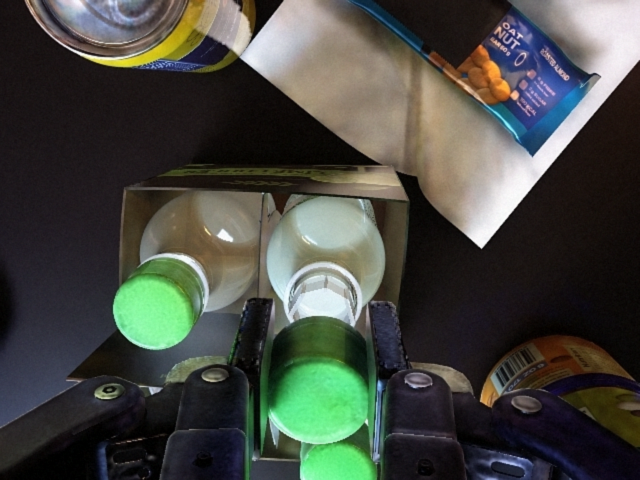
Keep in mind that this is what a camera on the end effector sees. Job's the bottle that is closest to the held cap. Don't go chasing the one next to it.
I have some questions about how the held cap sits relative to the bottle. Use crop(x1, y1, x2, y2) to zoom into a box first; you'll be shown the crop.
crop(200, 220, 410, 430)
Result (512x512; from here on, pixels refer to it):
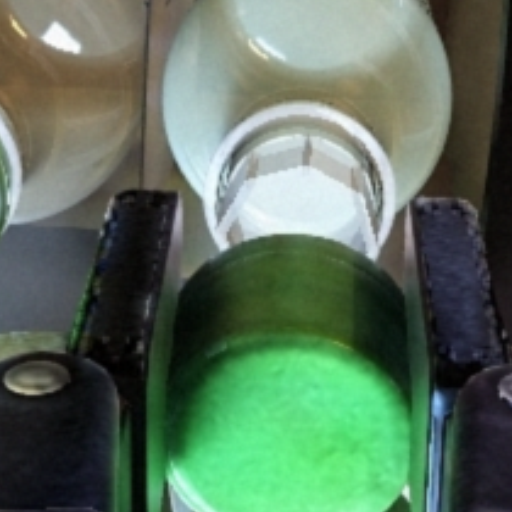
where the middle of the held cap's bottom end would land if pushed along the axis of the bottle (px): [299, 223]
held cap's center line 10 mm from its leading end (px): [289, 398]
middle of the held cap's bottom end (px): [291, 342]
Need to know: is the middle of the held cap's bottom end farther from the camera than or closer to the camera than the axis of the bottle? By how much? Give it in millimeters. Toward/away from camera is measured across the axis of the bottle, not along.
2.6 mm closer
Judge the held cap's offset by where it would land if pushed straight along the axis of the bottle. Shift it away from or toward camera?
Away
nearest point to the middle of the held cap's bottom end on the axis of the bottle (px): [287, 365]
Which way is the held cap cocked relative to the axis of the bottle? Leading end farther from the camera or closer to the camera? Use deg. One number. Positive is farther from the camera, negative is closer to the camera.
-9
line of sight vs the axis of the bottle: 20°
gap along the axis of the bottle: 36.8 mm
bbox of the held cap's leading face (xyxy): [166, 232, 416, 446]
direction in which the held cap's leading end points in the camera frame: [0.02, -0.37, 0.93]
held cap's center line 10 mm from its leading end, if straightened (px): [288, 384]
